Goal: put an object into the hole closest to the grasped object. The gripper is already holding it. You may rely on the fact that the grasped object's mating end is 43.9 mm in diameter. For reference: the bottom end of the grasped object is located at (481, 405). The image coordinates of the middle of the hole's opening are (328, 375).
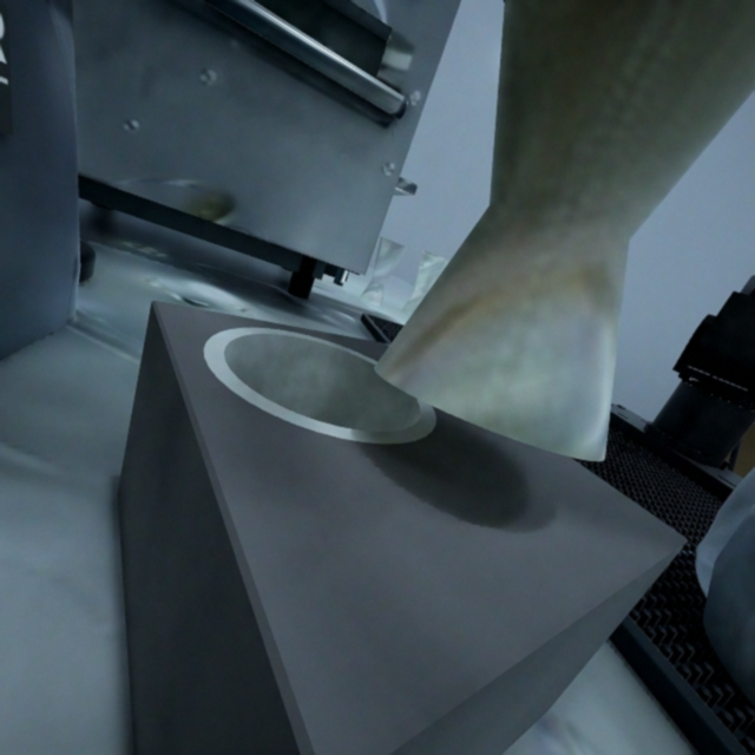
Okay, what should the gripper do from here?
Swing the object's upper end 3° right and 9° to the near side, pivoting on its leading end. Shift the object 32.6 mm left and 13.2 mm to the far side. Then push it straight in.
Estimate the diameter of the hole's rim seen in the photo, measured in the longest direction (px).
205 px
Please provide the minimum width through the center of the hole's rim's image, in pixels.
75 px
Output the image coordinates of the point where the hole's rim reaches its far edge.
(352, 354)
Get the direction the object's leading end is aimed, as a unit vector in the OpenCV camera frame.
[-0.33, 0.93, 0.15]
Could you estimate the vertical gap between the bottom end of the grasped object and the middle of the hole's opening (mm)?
11.9 mm
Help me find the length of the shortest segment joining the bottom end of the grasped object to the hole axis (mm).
35.2 mm
